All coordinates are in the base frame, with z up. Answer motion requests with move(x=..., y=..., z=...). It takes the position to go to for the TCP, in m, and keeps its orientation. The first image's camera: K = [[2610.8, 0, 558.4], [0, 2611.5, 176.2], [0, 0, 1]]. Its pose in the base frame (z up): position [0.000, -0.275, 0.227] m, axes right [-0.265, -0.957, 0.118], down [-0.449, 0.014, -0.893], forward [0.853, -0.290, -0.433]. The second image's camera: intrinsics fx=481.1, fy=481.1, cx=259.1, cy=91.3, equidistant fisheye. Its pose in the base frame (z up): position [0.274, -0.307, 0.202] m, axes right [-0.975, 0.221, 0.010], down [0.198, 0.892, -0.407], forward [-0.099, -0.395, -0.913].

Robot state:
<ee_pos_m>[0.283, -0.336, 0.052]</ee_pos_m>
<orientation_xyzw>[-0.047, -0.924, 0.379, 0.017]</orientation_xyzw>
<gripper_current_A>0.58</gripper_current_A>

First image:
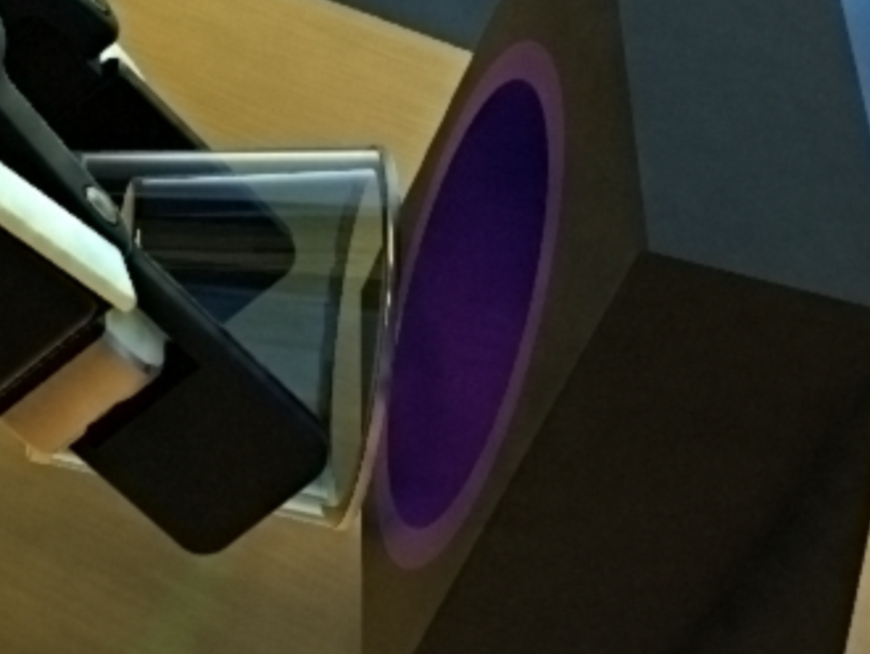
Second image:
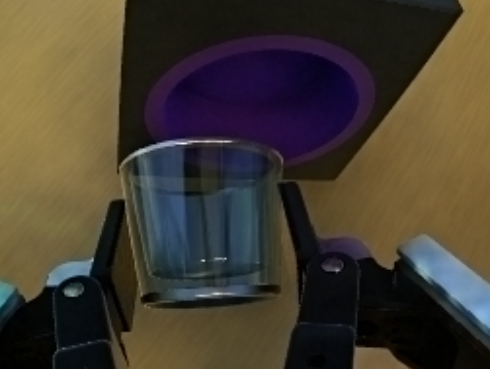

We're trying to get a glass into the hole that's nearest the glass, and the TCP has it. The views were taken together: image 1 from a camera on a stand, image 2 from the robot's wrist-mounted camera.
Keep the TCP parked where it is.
move(x=0.283, y=-0.336, z=0.052)
